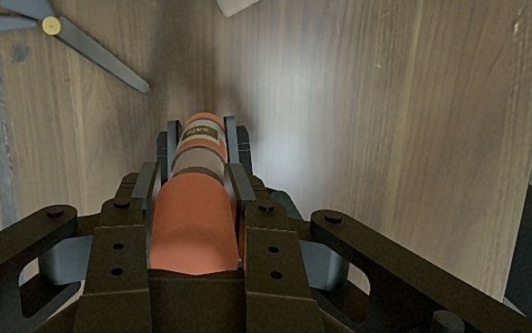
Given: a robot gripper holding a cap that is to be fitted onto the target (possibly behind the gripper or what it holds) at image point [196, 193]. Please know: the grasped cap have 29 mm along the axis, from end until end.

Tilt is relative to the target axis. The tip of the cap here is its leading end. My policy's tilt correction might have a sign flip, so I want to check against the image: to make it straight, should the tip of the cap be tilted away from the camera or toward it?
The tip should be tilted away from the camera.

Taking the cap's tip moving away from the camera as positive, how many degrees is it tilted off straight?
-8°

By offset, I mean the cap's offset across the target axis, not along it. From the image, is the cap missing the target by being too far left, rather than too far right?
Yes

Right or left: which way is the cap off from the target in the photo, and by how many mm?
Left, 0.7 mm

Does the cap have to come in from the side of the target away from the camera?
No

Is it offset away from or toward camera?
Toward

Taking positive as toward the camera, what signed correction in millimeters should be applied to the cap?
-3.0 mm

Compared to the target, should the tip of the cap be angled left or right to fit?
Right.
